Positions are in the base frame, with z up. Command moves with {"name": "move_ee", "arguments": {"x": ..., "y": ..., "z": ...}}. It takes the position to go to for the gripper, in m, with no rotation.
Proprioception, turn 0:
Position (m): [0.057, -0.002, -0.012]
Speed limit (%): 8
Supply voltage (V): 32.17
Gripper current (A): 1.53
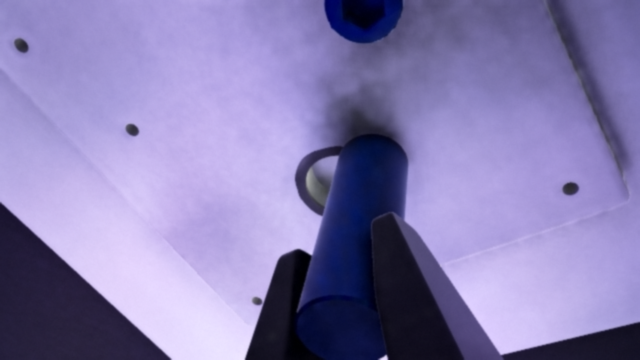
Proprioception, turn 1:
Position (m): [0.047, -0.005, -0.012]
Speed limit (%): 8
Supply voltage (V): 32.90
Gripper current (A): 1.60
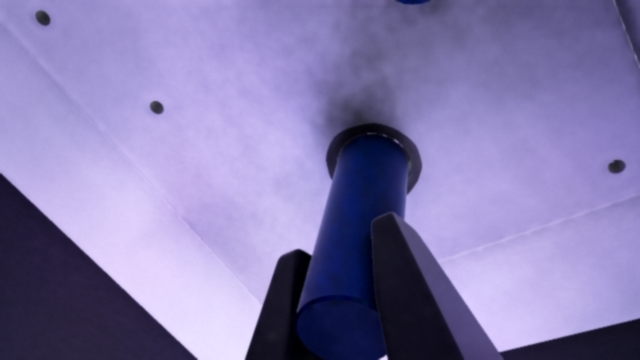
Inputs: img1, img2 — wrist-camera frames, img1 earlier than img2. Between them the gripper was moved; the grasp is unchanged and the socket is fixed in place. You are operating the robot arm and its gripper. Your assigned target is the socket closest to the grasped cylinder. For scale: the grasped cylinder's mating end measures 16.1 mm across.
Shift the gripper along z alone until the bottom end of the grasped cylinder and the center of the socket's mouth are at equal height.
{"name": "move_ee", "arguments": {"x": 0.047, "y": -0.005, "z": -0.012}}
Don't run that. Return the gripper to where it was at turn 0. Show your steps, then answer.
Now at [0.047, -0.005, -0.012]
Move by [0.010, 0.003, 0.000]
x: 0.047 + 0.010 = 0.057
y: -0.005 + 0.003 = -0.002
z: -0.012 + 0.000 = -0.012
=> {"name": "move_ee", "arguments": {"x": 0.057, "y": -0.002, "z": -0.012}}
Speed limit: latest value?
8%
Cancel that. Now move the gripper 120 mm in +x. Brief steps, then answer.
Now at [0.047, -0.005, -0.012]
Move by [0.120, 0.000, 0.000]
x: 0.047 + 0.120 = 0.167
y: -0.005 + 0.000 = -0.005
z: -0.012 + 0.000 = -0.012
=> {"name": "move_ee", "arguments": {"x": 0.167, "y": -0.005, "z": -0.012}}
